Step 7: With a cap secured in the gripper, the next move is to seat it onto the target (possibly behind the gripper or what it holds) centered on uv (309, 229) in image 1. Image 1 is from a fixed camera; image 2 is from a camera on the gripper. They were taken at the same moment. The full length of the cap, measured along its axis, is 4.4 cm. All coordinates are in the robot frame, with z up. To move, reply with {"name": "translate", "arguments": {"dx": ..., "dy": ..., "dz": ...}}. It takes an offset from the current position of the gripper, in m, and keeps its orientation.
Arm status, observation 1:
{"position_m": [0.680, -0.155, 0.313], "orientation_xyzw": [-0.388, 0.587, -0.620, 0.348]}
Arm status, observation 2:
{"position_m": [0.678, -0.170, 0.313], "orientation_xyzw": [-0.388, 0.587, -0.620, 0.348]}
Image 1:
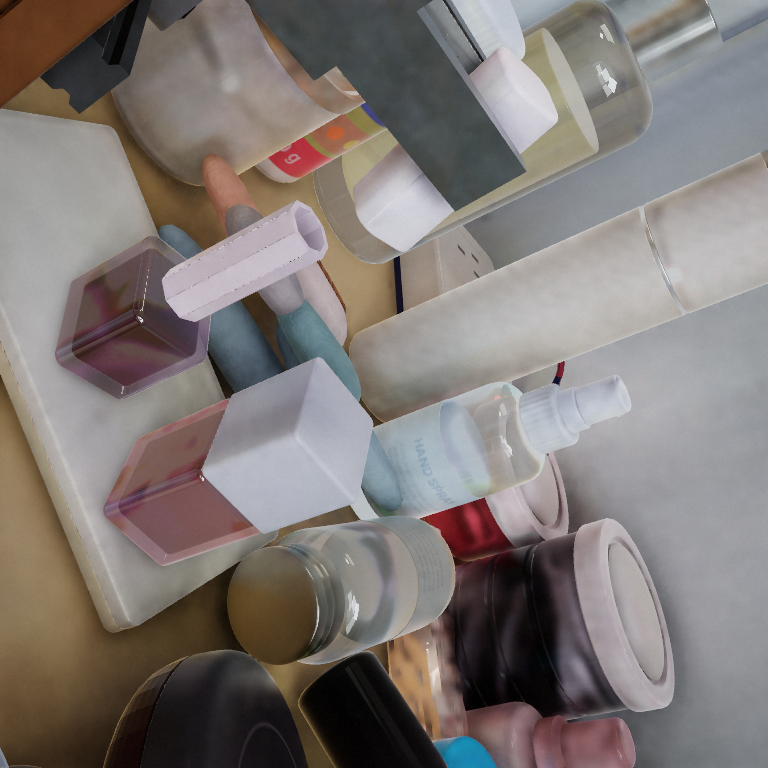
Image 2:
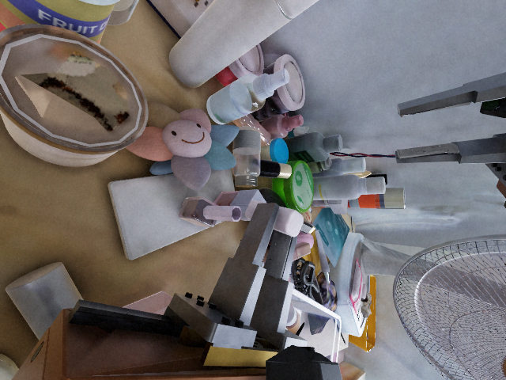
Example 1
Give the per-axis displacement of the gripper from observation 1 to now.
[-0.002, -0.015, 0.000]
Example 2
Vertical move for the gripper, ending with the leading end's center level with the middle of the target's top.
{"name": "translate", "arguments": {"dx": 0.000, "dy": 0.000, "dz": -0.016}}
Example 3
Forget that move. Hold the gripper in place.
{"name": "translate", "arguments": {"dx": 0.000, "dy": 0.000, "dz": 0.000}}
